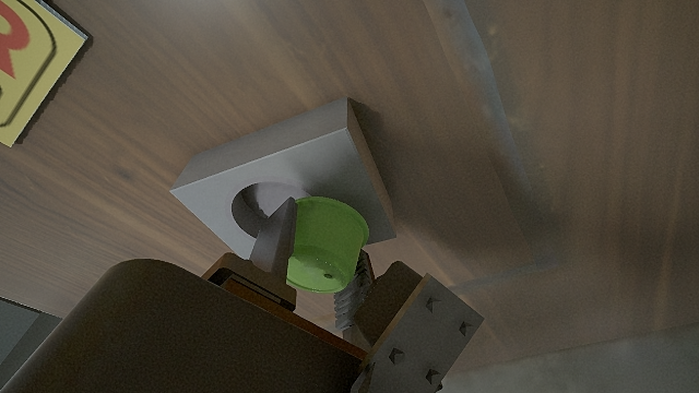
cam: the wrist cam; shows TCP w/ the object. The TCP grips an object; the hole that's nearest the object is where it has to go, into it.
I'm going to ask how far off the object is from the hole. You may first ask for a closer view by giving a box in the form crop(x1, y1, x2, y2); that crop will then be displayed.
crop(180, 50, 500, 370)
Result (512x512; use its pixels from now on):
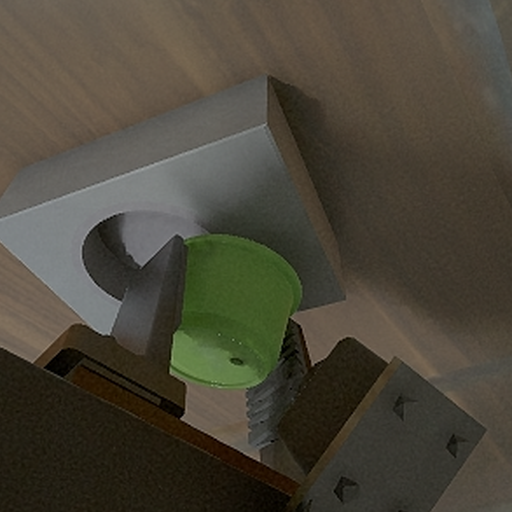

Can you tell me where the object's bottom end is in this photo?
(232, 282)

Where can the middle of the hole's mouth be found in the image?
(156, 266)

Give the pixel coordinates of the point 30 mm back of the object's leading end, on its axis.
(210, 357)

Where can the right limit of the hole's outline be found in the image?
(227, 276)

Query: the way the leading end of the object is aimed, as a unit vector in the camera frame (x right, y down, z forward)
[0.17, -0.71, 0.68]

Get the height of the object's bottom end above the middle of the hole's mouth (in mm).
7.7 mm

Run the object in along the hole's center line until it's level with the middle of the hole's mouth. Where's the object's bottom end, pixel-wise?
(233, 266)

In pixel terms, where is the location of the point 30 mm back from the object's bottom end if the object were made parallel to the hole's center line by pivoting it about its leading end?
(226, 355)

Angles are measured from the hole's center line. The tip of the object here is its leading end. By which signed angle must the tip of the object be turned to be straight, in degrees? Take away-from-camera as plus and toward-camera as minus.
+6°

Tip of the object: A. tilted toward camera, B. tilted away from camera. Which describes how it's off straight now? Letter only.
A

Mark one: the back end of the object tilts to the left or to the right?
left
